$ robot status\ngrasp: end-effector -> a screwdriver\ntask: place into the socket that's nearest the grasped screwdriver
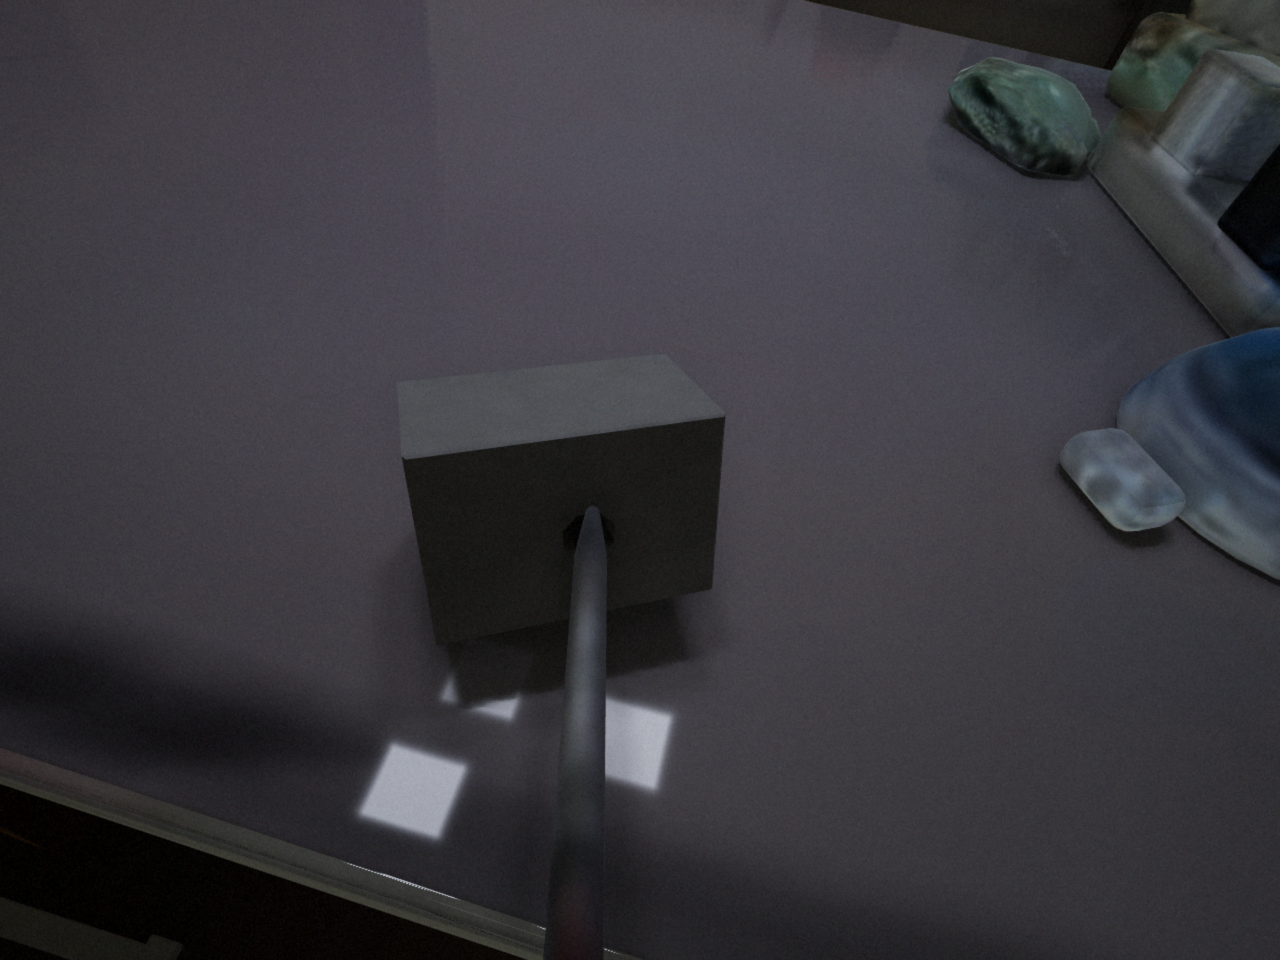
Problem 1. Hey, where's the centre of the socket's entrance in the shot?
(589, 536)
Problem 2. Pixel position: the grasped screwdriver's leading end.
(592, 510)
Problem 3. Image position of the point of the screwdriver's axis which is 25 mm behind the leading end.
(589, 584)
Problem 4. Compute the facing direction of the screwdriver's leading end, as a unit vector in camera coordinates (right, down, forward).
[-0.04, -0.49, 0.87]
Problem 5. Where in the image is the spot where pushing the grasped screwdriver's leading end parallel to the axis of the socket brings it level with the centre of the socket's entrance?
(588, 500)
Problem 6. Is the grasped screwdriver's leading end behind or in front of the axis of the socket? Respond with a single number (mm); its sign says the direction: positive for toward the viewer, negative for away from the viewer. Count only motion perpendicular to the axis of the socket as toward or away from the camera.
9
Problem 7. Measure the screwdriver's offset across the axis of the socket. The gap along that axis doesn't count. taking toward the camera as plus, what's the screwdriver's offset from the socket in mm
+9 mm
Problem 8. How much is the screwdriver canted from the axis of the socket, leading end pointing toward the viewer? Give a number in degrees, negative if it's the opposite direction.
-6
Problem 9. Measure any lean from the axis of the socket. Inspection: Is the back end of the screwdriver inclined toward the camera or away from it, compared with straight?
The back end is inclined 6° toward the camera.
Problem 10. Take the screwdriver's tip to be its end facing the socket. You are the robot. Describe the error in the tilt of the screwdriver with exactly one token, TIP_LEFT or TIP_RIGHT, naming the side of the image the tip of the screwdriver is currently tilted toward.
TIP_RIGHT
